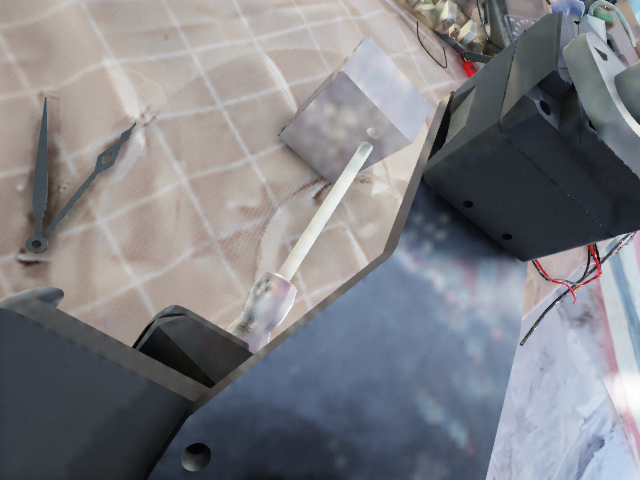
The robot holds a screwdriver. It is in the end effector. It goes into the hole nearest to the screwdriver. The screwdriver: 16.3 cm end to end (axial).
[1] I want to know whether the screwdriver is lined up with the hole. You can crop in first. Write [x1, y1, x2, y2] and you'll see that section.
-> [310, 90, 410, 190]
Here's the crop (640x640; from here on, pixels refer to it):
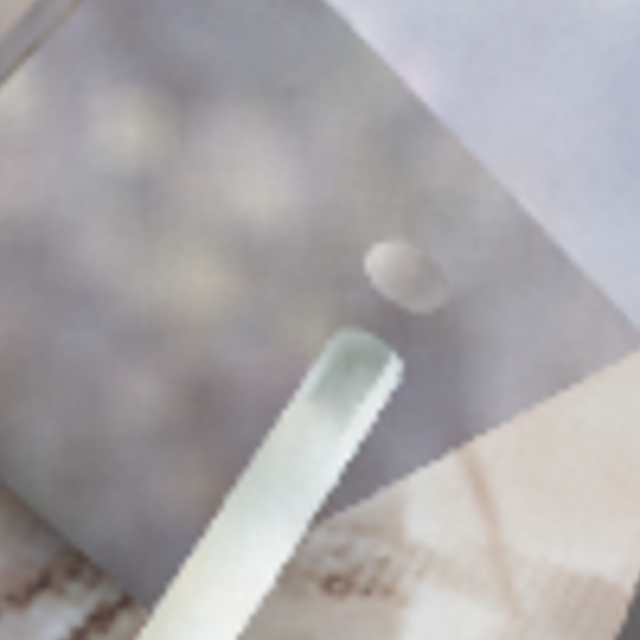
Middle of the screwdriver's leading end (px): [366, 357]
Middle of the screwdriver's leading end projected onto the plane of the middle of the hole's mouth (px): [414, 277]
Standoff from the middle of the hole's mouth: 9.6 mm
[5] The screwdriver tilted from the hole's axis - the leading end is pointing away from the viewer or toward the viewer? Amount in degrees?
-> Toward, 5.7 degrees
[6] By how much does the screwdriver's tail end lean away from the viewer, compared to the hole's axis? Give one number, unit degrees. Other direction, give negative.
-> 5.7
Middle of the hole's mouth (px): [407, 276]
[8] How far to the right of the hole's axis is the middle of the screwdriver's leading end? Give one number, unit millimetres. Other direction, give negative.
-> 0.5
